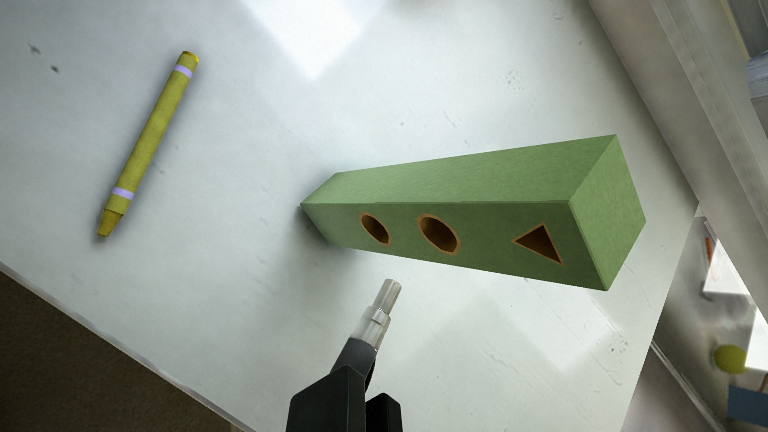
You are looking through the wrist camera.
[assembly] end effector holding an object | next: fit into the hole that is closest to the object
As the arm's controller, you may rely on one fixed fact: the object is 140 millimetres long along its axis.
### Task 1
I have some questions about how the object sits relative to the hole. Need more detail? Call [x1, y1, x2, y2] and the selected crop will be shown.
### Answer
[290, 200, 490, 400]
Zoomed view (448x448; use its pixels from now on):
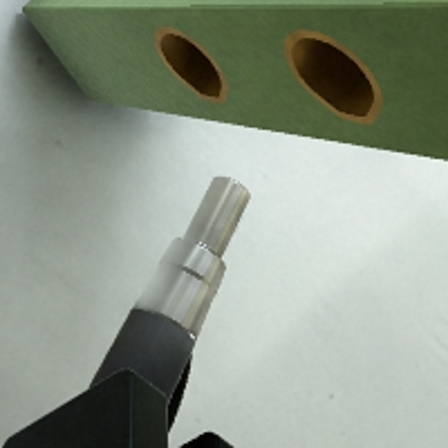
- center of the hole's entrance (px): [332, 78]
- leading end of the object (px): [232, 186]
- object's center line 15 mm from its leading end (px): [186, 278]
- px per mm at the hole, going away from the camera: 3.1
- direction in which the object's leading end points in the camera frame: [0.43, -0.77, 0.48]
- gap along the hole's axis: 23.5 mm
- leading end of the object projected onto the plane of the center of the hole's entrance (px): [325, 80]
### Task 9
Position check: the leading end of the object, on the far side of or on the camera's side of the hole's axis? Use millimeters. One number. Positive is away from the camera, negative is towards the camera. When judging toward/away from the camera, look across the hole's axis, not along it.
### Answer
+2.1
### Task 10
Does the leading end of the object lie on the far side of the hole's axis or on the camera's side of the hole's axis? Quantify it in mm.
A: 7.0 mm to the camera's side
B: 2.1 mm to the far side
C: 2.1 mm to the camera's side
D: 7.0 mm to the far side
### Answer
B
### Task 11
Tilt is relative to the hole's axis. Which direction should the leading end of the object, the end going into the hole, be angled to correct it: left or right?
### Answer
right
